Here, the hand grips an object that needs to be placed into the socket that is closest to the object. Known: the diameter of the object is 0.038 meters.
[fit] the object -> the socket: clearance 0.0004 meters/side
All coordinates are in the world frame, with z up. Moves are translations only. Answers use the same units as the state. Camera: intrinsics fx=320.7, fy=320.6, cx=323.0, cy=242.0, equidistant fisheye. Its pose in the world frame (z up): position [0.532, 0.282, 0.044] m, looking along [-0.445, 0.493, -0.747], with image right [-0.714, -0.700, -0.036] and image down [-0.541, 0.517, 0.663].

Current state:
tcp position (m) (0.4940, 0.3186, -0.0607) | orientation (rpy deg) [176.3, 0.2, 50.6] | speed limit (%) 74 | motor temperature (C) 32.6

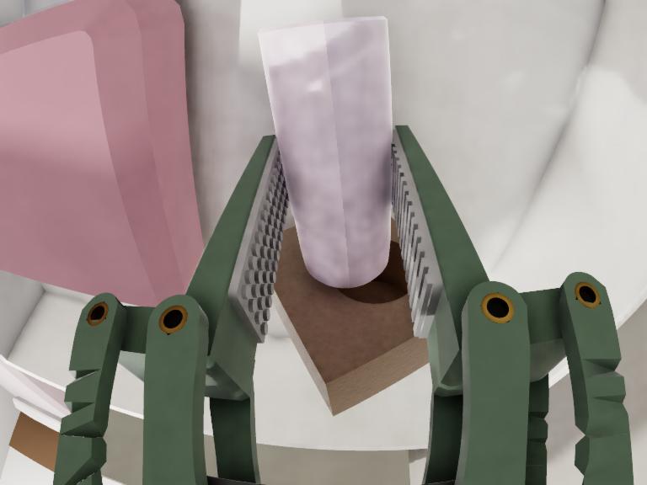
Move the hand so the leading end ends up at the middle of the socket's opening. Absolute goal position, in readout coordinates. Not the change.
(0.4851, 0.3107, -0.0573)

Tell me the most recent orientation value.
[176.3, 0.2, 50.6]
